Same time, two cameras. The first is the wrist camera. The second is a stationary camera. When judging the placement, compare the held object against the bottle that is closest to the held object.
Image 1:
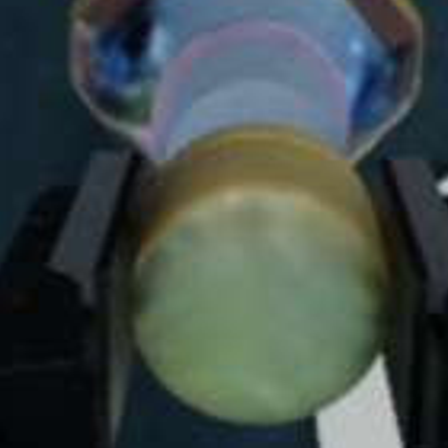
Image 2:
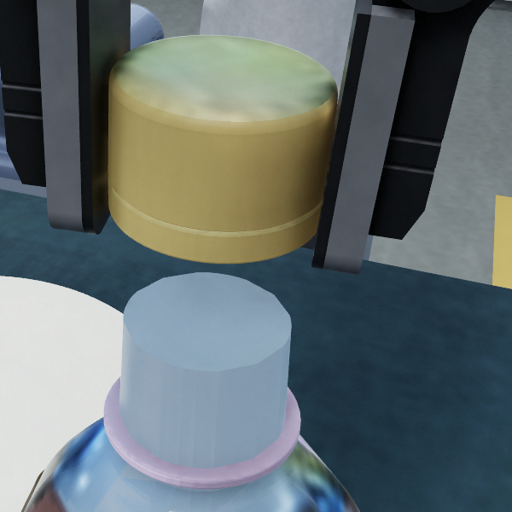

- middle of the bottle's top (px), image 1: [253, 163]
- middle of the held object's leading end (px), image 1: [257, 232]
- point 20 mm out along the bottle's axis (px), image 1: [256, 221]
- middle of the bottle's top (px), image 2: [207, 318]
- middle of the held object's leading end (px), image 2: [215, 206]
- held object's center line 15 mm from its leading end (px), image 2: [222, 113]
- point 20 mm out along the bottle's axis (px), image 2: [214, 208]
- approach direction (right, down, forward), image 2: [-0.04, 0.82, 0.57]
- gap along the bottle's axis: 1.92 cm
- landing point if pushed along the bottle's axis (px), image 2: [208, 310]
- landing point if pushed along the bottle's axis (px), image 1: [254, 176]
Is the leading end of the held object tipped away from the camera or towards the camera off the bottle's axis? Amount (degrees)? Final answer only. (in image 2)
1° away
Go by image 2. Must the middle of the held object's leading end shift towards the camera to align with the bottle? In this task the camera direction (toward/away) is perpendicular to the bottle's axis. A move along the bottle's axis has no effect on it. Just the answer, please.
yes
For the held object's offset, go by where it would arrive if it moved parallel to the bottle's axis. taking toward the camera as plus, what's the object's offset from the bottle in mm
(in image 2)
-2.1 mm
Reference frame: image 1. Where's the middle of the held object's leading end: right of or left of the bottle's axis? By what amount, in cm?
0.01 cm right
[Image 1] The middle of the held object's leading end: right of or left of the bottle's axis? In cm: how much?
0.01 cm right
